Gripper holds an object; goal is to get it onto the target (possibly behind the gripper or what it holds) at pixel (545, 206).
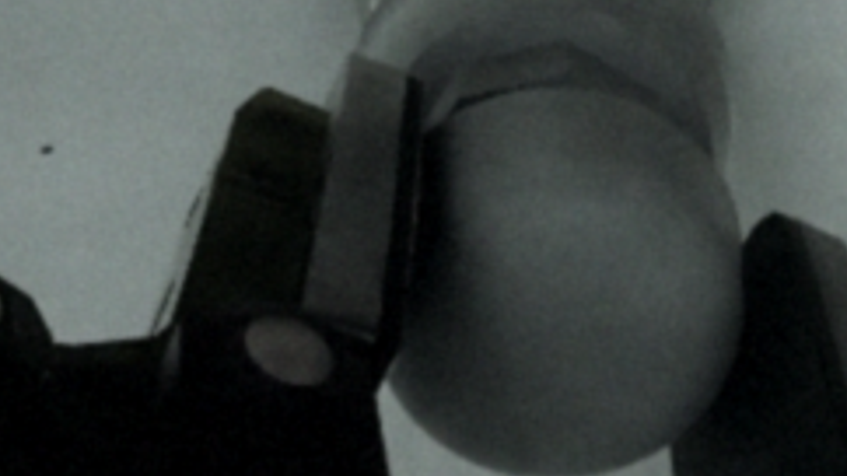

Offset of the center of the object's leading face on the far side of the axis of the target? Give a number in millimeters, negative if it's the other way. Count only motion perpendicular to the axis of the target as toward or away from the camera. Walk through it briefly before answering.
Leading end at [552, 260], target at [545, 206]
Gap along the axis ≈ 9.5 mm
Pushed straight on, it lands at [549, 209]
Its miss has a component of 2.9 px away from the camera
Scale that way ≈ 10.51 px/mm
Offset = 2.9 / 10.51 = 0.3 mm
Final answer: 0.3

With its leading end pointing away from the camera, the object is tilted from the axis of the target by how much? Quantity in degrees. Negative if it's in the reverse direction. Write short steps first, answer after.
If it were straight, the object would be seen about 27° from end-on
It's seen about 31° from end-on
Its back end leans 31 - 27 = 4° away from the camera, so its leading end points towards the camera
Final answer: -4
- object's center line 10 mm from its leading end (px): [558, 328]
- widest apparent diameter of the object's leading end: 379 px
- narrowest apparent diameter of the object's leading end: 329 px
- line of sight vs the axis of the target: 25 deg
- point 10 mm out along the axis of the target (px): [547, 259]
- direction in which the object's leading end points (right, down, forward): [-0.04, -0.35, 0.94]
